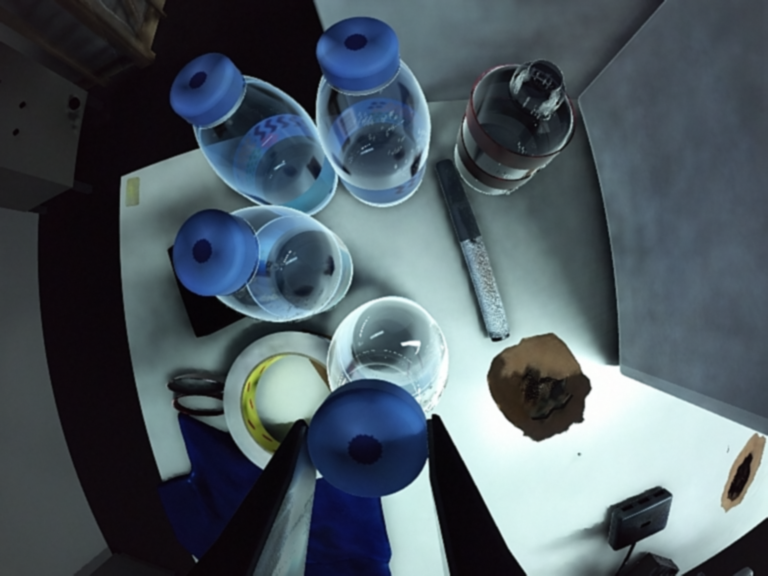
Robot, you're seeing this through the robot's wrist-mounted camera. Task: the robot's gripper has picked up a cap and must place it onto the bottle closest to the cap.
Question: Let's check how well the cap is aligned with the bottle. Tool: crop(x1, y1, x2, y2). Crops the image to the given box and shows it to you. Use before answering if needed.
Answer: crop(320, 300, 510, 490)
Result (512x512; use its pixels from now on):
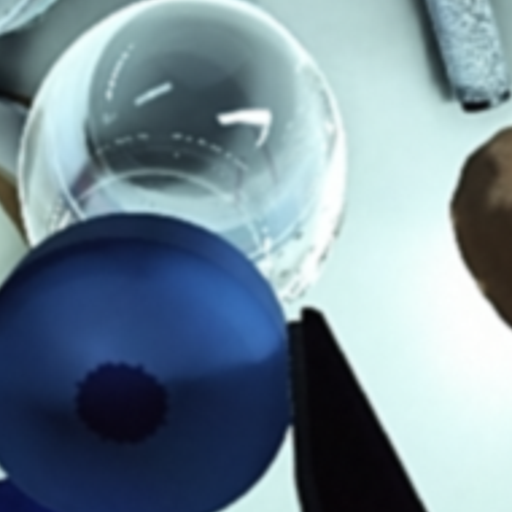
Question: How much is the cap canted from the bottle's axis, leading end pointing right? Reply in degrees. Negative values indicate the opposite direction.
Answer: +1
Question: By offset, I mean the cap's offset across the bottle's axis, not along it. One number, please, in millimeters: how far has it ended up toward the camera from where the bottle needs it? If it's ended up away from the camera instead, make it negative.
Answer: -1.8 mm
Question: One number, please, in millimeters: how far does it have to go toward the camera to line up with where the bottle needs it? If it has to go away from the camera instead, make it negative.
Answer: +1.8 mm
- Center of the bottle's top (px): (161, 252)
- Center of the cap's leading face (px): (139, 352)
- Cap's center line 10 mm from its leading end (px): (127, 392)
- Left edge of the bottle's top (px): (44, 222)
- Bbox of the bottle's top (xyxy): [44, 137, 279, 359]
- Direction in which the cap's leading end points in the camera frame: [0.08, 0.00, 1.00]
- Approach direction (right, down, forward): [0.06, 0.00, 1.00]
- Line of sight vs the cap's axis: 24°
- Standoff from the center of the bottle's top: 30.2 mm
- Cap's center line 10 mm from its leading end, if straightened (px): (129, 393)
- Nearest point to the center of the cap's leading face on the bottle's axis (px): (139, 337)
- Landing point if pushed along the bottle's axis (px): (161, 265)
